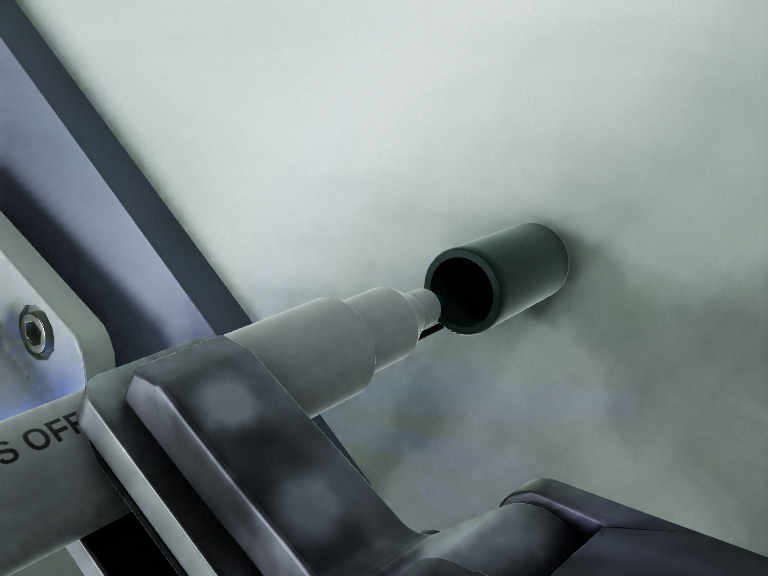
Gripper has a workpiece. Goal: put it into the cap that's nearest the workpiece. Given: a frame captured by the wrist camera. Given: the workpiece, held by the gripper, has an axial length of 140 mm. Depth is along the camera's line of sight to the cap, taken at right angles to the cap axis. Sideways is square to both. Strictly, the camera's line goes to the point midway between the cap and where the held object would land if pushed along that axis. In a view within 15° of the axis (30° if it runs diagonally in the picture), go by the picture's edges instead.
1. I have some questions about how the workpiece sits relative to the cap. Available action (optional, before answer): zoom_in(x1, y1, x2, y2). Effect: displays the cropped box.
zoom_in(310, 180, 550, 420)
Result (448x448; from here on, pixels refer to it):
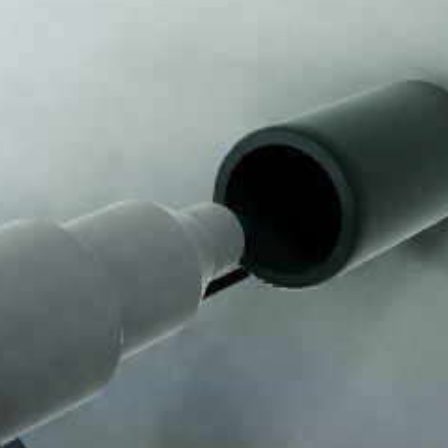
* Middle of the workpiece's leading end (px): [240, 225]
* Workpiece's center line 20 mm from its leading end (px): [118, 279]
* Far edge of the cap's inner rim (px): [232, 232]
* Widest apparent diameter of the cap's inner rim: 134 px
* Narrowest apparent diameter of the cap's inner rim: 112 px
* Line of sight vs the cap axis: 33.3°
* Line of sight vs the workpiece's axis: 39.3°
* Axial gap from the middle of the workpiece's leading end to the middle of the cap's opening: 2.2 mm
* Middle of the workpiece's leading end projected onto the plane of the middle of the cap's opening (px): [251, 220]
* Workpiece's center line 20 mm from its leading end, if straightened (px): [129, 274]
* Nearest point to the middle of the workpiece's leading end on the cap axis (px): [271, 214]
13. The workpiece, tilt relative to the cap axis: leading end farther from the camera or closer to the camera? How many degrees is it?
4.4° closer
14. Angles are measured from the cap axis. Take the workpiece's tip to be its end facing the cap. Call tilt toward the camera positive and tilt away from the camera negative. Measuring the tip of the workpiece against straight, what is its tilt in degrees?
+4.4°
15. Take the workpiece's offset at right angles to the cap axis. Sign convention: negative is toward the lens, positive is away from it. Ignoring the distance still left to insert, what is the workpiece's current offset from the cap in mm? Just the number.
4.1
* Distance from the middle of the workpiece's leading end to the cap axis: 4.1 mm
